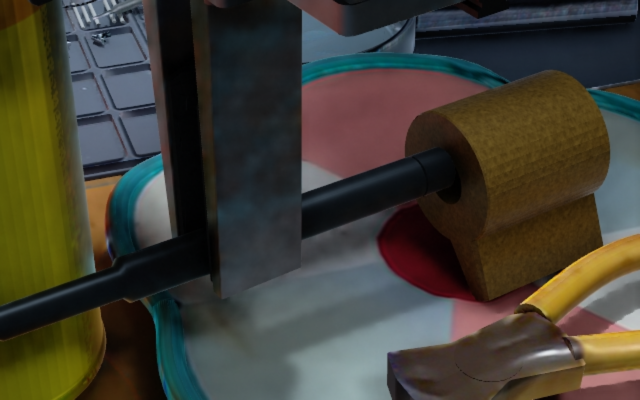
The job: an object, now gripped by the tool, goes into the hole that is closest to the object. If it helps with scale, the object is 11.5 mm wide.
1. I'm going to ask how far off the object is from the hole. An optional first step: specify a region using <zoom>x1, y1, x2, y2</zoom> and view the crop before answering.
<zoom>280, 40, 490, 250</zoom>
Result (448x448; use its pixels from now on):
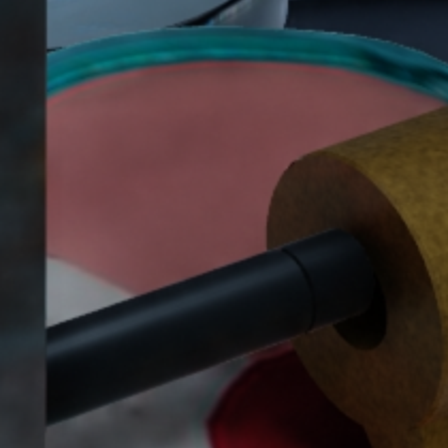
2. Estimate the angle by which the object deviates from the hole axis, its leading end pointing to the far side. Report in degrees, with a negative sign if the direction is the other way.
1.4
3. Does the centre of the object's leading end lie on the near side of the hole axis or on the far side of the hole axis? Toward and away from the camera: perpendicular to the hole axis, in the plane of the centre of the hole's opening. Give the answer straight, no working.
near side
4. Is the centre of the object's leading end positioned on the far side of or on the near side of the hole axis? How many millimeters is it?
near side, 3 mm
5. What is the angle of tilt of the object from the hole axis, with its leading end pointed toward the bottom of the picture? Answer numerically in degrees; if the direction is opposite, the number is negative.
0.6
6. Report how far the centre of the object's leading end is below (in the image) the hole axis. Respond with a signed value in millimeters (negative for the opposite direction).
-3
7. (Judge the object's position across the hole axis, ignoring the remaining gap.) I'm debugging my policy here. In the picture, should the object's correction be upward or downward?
Downward
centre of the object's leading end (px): (349, 270)
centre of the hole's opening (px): (351, 295)
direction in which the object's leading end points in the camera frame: [0.83, -0.29, 0.47]
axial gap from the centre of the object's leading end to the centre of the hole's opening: 1 mm
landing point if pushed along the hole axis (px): (355, 267)
